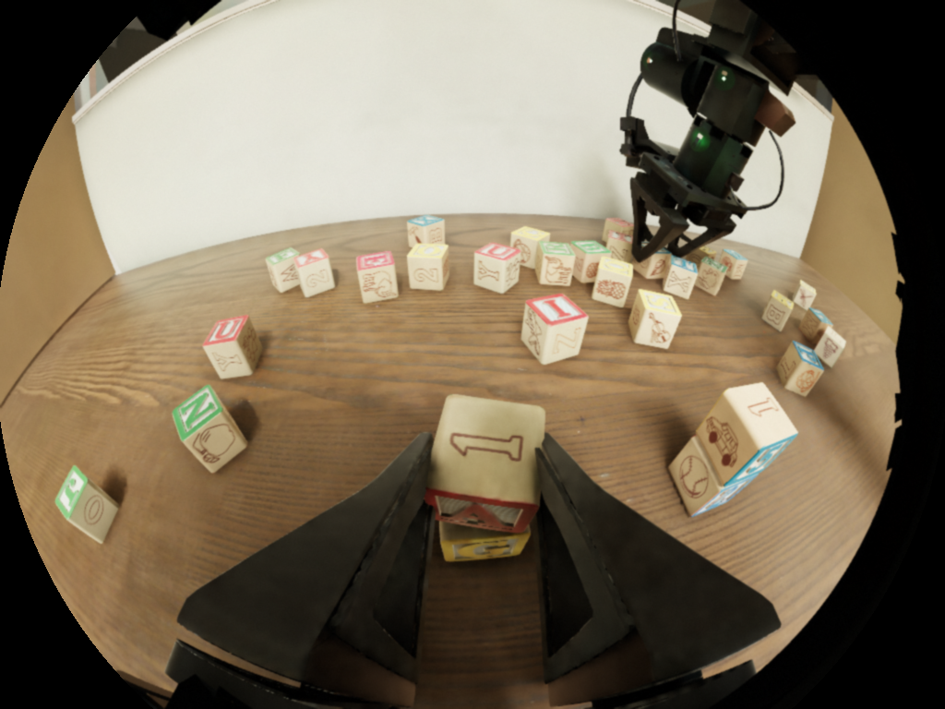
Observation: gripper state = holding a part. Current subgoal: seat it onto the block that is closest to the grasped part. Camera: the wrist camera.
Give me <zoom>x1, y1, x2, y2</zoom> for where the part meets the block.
<zoom>400, 380, 600, 580</zoom>
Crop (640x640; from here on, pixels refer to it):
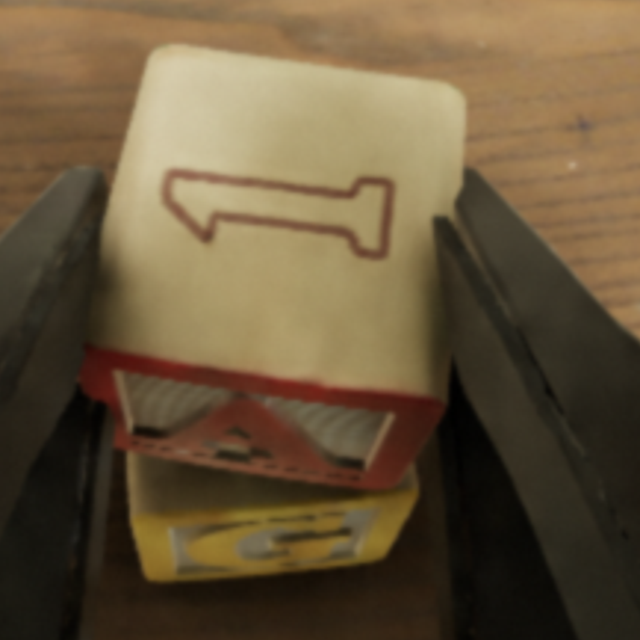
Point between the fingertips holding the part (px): (269, 218)
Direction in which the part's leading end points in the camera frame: [-0.02, 0.70, 0.71]
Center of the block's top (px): (262, 377)
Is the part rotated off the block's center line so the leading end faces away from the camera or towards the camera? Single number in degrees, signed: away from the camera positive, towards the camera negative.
5
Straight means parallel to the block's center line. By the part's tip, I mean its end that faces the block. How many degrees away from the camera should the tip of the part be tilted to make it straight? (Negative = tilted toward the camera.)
-5°
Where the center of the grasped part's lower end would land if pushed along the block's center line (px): (267, 355)
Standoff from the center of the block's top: 4.0 mm
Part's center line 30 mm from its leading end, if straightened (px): (284, 180)
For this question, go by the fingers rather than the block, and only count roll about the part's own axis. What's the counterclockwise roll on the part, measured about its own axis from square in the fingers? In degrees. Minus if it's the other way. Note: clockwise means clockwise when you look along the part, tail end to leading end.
-9
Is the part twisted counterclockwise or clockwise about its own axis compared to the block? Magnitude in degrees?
Clockwise, 15°
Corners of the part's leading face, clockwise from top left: (164, 198), (415, 235), (388, 493), (104, 447)
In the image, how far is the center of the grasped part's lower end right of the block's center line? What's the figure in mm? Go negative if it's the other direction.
0.3
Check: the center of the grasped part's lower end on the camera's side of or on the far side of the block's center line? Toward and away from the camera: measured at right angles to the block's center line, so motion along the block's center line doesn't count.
Far side
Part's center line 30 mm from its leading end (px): (285, 206)
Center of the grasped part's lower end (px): (269, 339)
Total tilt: 5°
